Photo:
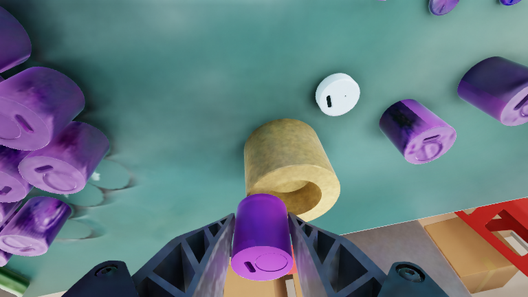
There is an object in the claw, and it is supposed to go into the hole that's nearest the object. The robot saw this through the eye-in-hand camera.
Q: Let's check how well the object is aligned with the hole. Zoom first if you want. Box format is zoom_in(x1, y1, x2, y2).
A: zoom_in(160, 77, 380, 297)
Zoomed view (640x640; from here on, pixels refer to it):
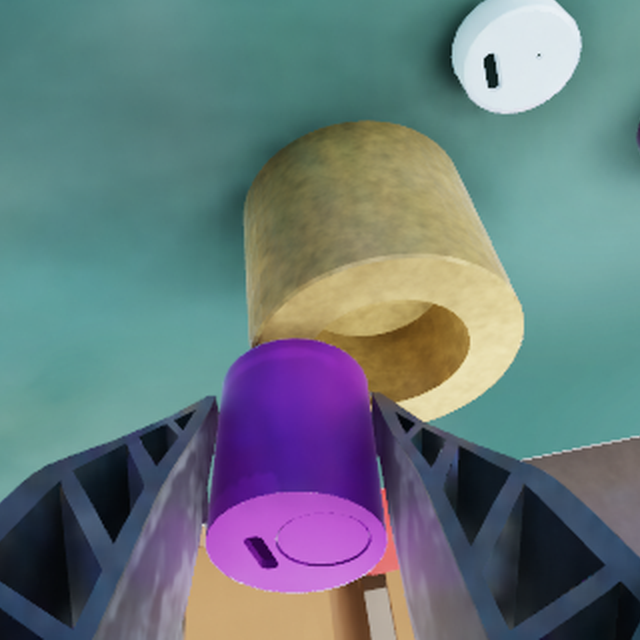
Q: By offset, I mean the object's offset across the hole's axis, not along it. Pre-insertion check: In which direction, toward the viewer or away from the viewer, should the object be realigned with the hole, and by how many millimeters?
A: Toward the viewer, 1.6 mm
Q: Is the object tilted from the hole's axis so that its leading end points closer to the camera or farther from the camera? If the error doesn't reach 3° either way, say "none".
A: Farther
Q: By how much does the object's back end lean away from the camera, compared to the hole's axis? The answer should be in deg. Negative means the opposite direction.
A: -7
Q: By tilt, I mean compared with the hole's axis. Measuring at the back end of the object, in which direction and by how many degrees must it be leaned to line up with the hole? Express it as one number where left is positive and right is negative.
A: -4°
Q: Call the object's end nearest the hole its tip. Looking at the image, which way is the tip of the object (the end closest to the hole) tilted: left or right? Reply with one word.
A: right
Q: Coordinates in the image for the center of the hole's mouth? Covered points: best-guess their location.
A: (388, 356)
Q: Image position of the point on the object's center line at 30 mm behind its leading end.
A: (296, 546)
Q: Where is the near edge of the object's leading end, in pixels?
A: (283, 337)
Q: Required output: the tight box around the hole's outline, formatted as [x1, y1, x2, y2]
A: [306, 299, 469, 405]
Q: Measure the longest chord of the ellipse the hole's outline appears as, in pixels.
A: 166 px
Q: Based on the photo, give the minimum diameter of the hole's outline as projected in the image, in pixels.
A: 101 px
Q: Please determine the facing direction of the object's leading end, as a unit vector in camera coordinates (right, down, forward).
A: [-0.02, -0.55, 0.84]
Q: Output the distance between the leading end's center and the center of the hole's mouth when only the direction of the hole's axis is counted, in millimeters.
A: 2.8 mm
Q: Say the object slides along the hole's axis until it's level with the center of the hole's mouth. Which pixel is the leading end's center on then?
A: (293, 377)
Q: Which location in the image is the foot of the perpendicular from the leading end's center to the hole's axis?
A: (391, 368)
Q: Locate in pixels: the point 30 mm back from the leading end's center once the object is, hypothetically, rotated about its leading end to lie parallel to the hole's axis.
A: (312, 556)
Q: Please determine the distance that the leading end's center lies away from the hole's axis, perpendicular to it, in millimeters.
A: 18.5 mm
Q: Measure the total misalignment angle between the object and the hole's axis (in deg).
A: 8°
